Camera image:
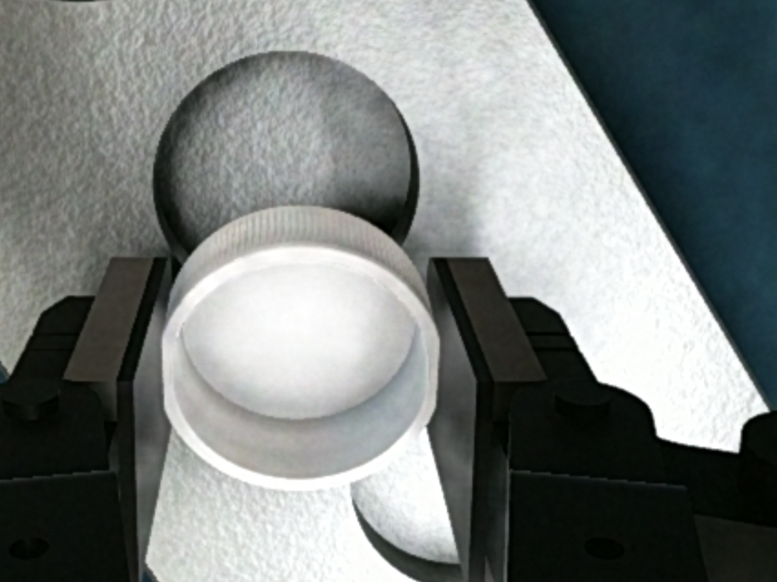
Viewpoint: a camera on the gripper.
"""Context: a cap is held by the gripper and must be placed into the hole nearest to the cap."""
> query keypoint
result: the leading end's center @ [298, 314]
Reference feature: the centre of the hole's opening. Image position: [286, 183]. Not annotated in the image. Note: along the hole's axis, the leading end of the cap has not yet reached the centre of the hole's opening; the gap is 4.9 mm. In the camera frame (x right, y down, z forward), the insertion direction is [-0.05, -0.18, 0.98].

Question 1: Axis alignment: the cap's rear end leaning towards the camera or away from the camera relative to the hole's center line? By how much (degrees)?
12° away
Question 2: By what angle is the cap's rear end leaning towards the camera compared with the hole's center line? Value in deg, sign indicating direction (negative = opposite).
-12
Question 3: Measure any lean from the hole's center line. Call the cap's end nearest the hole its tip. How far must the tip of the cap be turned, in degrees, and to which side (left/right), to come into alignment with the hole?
6 degrees, left
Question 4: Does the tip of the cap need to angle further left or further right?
Further left
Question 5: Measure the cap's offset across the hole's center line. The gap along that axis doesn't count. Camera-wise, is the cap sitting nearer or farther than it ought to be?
farther
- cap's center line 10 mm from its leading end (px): [299, 359]
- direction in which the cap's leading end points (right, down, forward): [0.00, -0.39, 0.92]
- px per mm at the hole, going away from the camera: 7.9
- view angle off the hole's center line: 13°
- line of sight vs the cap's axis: 31°
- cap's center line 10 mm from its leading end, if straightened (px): [304, 341]
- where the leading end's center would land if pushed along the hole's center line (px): [295, 301]
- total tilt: 13°
